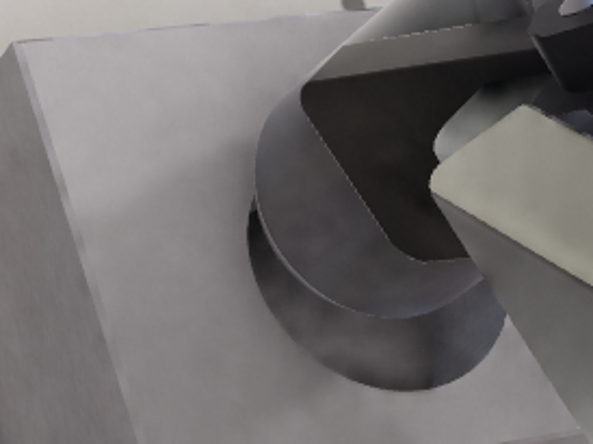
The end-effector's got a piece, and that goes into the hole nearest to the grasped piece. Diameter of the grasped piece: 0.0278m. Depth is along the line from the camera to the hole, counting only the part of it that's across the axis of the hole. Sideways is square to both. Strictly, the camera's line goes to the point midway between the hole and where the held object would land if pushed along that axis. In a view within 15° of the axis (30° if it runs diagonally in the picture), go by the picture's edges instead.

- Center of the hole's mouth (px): (380, 259)
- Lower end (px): (356, 206)
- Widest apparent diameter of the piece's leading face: 236 px
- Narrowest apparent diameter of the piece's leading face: 192 px
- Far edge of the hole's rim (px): (457, 176)
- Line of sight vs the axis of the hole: 36 degrees
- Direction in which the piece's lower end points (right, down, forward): [-0.49, 0.37, 0.79]
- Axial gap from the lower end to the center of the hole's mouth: 3 mm
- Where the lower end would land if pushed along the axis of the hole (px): (346, 218)
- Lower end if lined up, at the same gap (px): (391, 248)
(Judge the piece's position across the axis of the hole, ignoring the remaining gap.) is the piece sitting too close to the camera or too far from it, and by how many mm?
too far from the camera, 1 mm
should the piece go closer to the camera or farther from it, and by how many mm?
closer to the camera, 1 mm
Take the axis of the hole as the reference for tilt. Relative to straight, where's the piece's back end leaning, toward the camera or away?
It's leaning toward the camera.
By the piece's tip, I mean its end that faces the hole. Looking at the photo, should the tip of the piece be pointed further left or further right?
It should be pointed further right.
